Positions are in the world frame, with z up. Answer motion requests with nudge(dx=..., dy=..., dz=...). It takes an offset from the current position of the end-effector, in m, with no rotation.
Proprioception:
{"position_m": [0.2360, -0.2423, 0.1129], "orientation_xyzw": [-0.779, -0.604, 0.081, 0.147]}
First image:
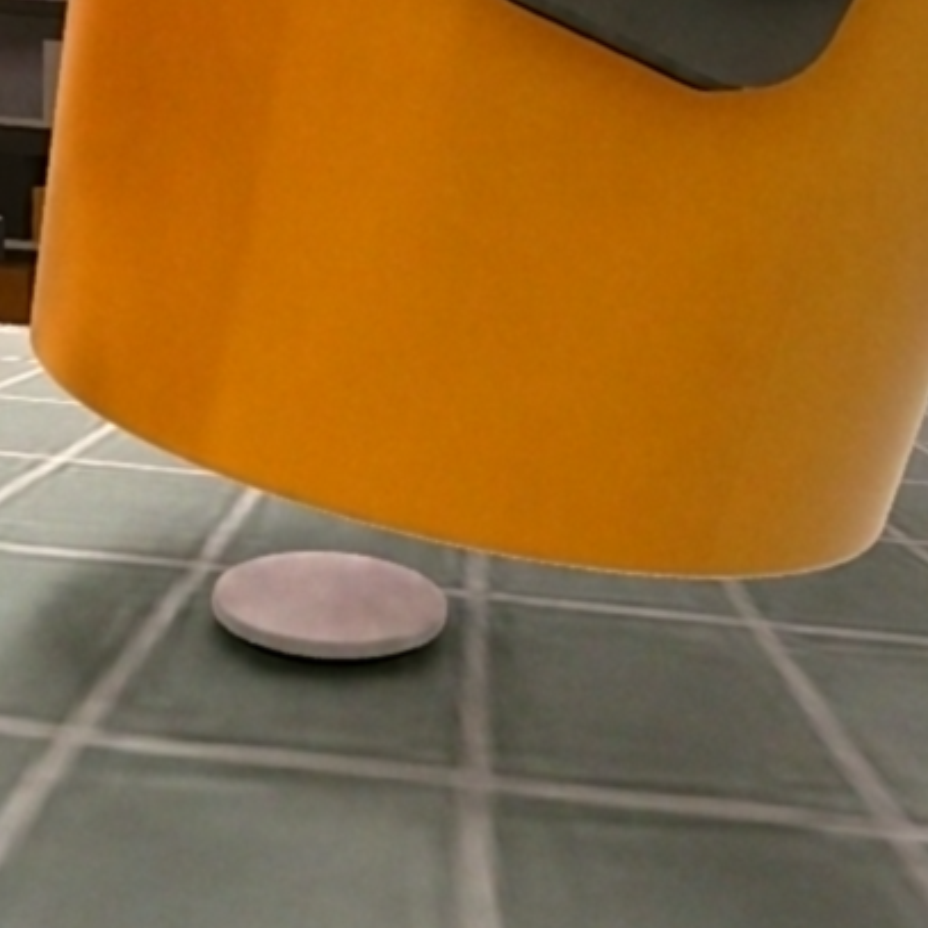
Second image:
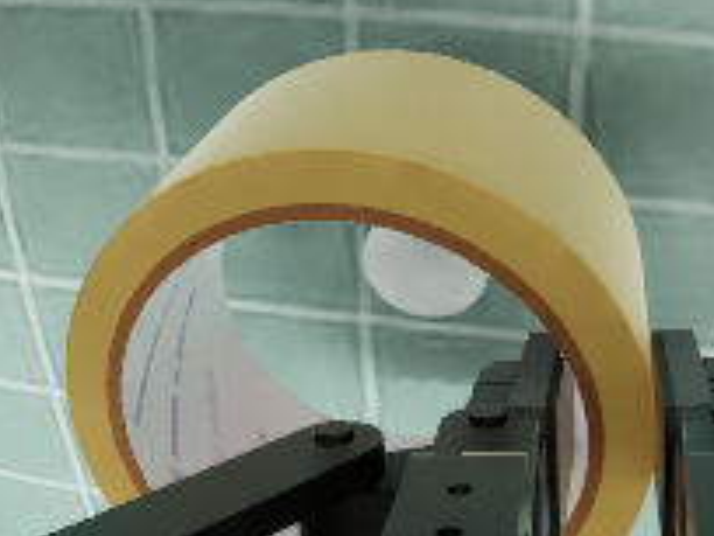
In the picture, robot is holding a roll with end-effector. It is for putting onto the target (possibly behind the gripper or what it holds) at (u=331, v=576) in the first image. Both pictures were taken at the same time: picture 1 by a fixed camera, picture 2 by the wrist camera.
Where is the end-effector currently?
[0.2360, -0.2423, 0.1129]
